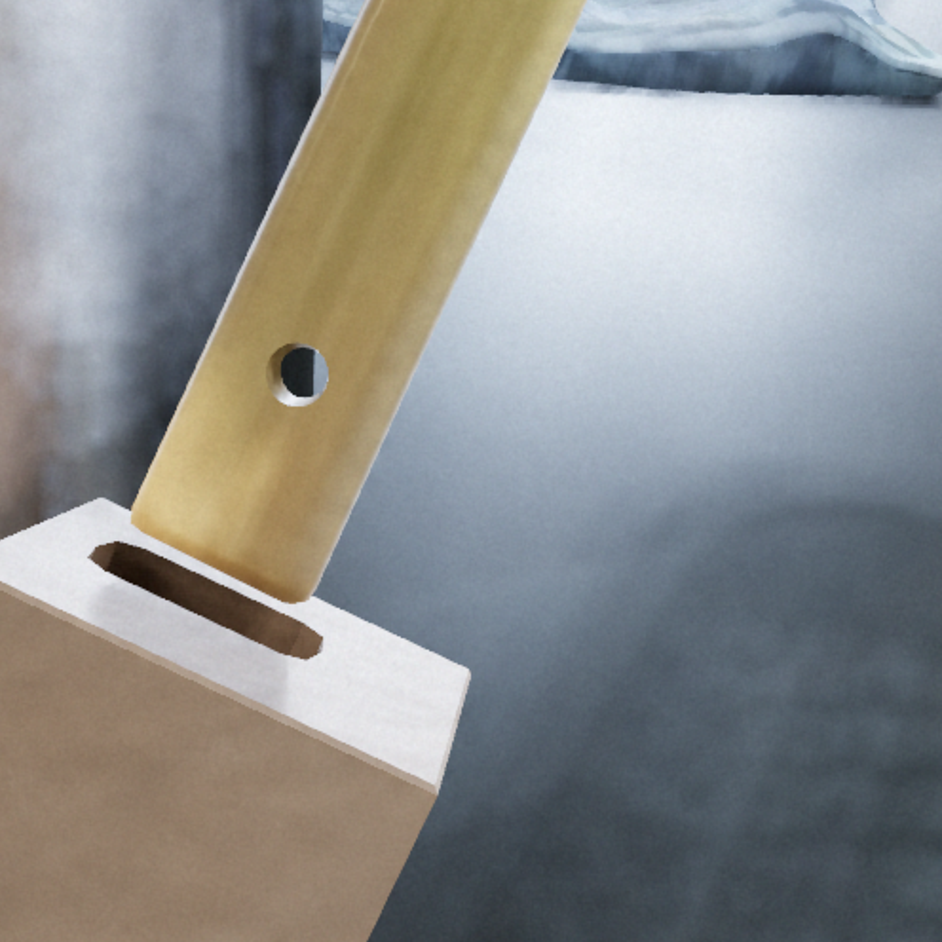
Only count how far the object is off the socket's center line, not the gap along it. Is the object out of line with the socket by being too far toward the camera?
Yes
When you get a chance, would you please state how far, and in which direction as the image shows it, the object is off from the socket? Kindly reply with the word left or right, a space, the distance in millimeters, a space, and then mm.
left 0.6 mm
